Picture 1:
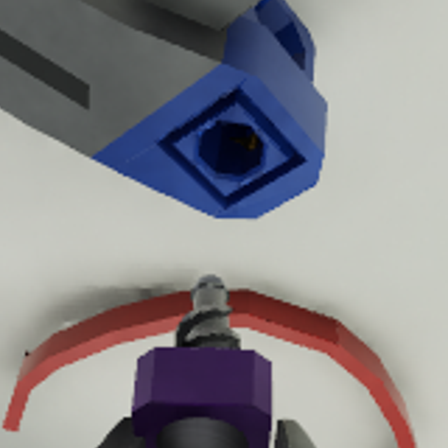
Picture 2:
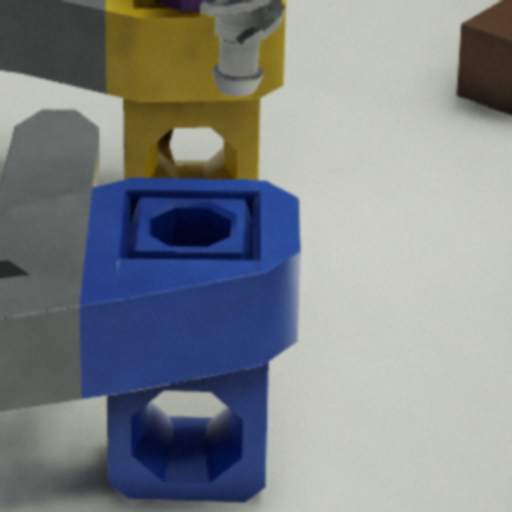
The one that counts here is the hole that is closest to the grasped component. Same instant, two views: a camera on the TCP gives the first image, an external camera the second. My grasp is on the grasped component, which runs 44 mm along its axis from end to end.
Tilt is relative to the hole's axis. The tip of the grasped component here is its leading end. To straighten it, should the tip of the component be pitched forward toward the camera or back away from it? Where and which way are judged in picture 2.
The tip should be pitched back away from the camera.
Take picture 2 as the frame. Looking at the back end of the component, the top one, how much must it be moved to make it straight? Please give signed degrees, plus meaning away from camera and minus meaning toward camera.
-3°
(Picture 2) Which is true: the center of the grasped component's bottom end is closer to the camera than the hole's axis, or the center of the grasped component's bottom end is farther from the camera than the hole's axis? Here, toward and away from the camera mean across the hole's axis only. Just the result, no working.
closer
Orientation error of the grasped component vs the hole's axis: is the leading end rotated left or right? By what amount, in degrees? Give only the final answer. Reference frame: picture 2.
left, 3°
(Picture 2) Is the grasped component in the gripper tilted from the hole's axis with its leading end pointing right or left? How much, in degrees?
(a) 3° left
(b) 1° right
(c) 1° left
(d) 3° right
a
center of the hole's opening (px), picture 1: [230, 152]
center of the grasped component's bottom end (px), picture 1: [210, 284]
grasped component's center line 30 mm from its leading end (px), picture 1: [203, 422]
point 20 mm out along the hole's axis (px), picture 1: [218, 225]
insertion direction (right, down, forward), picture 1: [0.12, -0.79, 0.60]
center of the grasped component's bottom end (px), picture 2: [236, 90]
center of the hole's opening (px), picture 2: [190, 223]
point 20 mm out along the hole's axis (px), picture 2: [191, 101]
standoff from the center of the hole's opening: 25.2 mm
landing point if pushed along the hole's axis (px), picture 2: [233, 246]
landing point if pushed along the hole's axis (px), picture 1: [225, 190]
